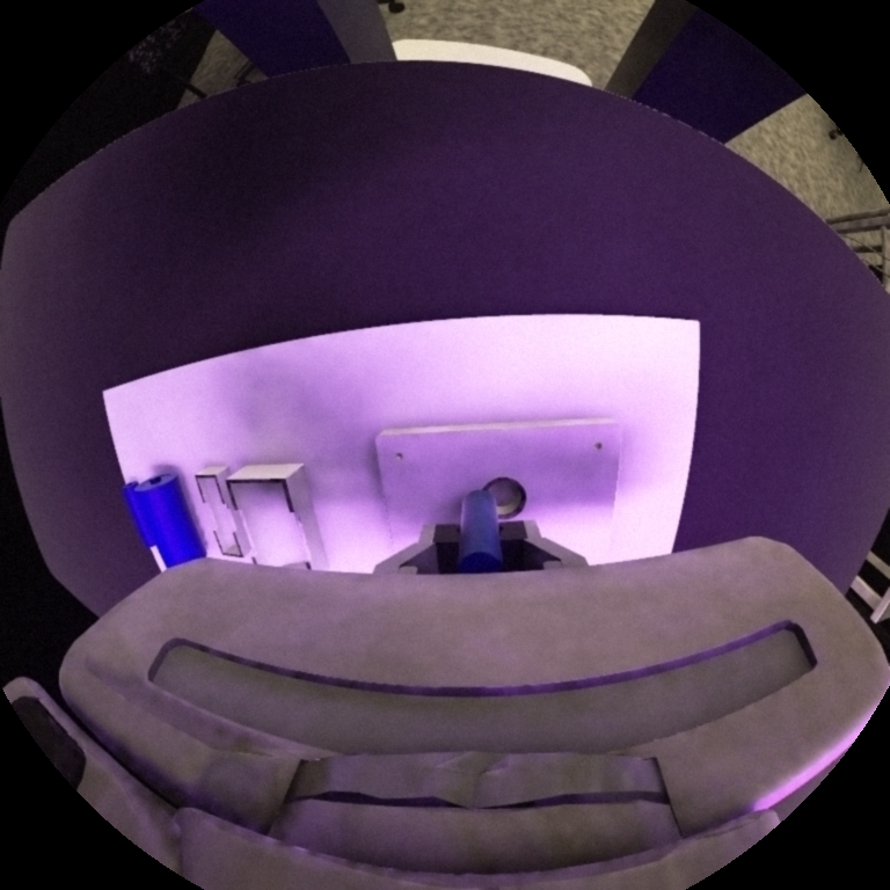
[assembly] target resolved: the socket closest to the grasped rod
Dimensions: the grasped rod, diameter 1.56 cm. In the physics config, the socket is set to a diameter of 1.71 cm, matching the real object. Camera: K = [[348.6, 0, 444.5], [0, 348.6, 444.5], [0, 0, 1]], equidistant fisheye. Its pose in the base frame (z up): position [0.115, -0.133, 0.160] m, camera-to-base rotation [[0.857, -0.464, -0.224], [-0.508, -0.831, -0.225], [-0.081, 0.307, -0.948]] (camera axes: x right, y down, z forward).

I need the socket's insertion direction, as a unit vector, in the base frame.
[0.00, 0.00, -1.00]
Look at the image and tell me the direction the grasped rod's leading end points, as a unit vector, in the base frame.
[0.00, 0.01, -1.00]
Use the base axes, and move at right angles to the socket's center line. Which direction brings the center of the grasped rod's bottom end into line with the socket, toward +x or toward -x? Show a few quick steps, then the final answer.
Move to the right ≈ 11.0 mm, along [0.92, -0.39, 0.00]
Move away from the viewer ≈ -1.4 mm, along [-0.39, -0.92, 0.00]
x: 11.0 × 0.92 + -1.4 × -0.39 = 10.7 mm
Final answer: +x
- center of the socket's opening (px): [502, 499]
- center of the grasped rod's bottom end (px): [479, 504]
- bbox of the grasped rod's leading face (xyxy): [462, 489, 496, 518]
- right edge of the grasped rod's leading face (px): [496, 502]
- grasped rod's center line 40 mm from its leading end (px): [480, 555]
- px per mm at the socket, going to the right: 2.2
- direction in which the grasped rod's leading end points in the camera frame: [0.08, -0.31, 0.95]
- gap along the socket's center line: 0.5 mm
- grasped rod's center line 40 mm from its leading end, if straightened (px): [480, 555]
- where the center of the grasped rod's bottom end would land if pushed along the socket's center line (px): [479, 503]
